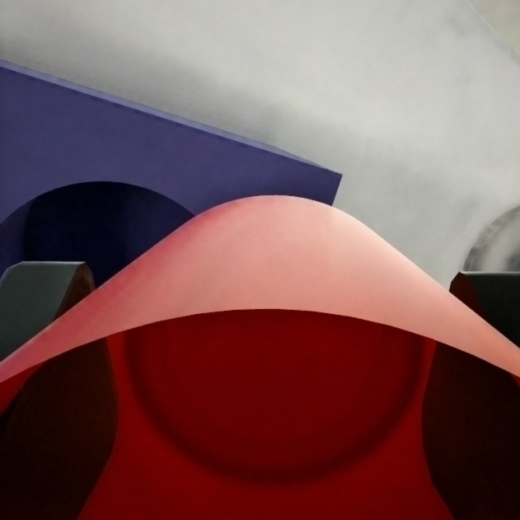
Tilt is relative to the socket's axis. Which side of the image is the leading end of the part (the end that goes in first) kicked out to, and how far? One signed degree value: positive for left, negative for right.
-11°
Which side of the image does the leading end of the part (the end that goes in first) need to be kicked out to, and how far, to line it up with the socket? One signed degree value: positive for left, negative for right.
11°
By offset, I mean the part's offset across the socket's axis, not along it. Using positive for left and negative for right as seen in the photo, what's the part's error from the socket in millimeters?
-21 mm
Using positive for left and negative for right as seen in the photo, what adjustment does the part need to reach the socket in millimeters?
+21 mm
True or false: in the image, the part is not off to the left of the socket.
True
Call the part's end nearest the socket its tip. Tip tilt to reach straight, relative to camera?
7° toward the camera.
